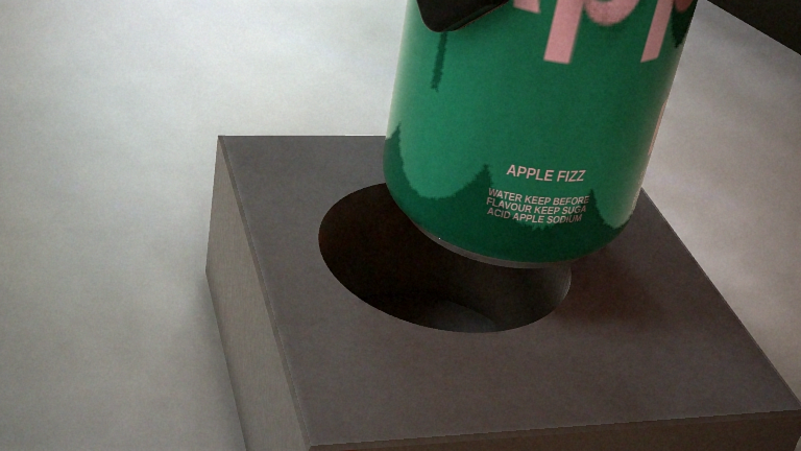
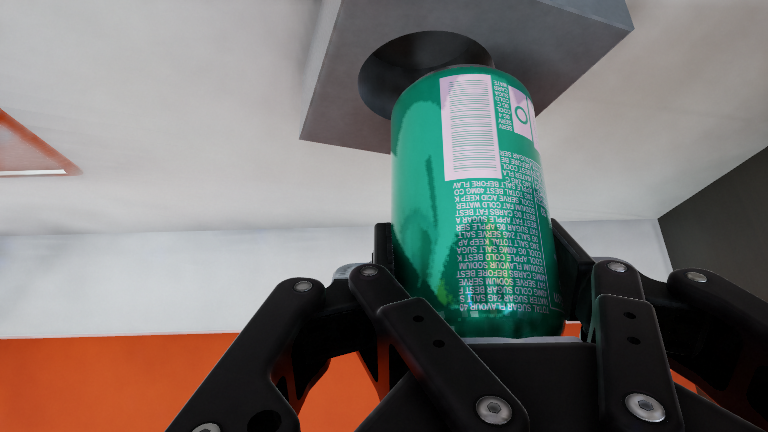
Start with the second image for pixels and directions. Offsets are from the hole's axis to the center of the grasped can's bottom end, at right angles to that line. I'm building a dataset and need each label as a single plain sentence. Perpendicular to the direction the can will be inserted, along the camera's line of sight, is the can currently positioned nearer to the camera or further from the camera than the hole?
It is positioned further from the camera.
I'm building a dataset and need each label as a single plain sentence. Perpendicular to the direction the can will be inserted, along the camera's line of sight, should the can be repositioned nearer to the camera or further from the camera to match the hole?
It should be repositioned nearer to the camera.
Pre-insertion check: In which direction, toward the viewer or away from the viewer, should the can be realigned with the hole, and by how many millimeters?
Toward the viewer, 3.3 mm
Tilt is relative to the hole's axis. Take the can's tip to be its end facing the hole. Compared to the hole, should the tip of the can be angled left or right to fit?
Left.
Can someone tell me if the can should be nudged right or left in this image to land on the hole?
It should be nudged left.
